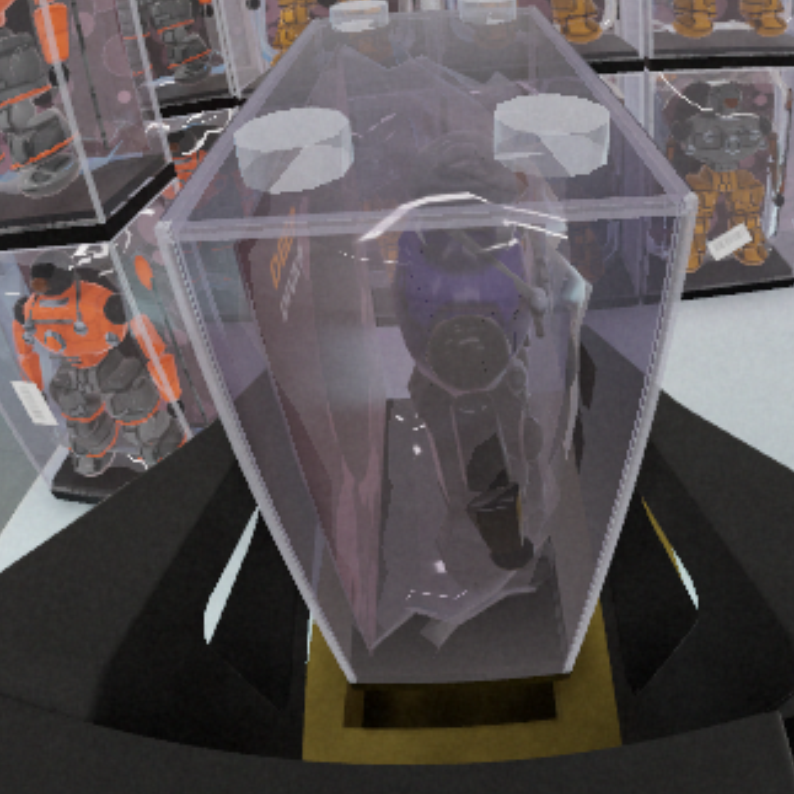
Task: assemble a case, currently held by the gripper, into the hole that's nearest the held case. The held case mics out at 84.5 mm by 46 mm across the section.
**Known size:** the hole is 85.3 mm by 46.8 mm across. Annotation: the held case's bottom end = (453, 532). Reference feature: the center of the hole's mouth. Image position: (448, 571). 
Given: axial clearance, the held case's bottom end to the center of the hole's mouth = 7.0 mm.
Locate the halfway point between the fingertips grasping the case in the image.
(442, 359)

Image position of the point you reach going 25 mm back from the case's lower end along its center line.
(449, 475)

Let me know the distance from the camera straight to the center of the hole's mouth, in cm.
16.4 cm

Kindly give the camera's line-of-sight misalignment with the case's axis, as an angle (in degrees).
31

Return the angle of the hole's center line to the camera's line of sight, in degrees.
32

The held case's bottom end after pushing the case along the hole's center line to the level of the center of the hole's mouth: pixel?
(456, 547)

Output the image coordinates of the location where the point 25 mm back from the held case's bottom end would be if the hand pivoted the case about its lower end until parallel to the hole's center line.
(442, 469)

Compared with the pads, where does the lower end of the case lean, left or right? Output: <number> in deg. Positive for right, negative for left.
0

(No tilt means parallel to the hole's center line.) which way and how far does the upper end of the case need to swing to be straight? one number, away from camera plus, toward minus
+5°

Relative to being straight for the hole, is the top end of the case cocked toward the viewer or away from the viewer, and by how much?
Toward the viewer, 5°

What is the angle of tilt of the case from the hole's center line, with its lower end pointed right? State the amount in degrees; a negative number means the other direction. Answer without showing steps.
-3

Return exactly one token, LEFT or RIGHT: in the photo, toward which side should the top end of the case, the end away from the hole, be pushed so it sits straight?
LEFT

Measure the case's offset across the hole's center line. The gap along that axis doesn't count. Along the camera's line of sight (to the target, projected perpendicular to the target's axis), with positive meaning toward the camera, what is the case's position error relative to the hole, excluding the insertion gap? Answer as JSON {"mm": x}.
{"mm": -7}

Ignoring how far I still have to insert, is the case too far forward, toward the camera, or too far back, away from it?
It's too far back.

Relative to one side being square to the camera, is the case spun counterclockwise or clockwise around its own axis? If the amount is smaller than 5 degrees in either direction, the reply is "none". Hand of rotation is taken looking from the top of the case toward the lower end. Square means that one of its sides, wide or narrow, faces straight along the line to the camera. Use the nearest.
none
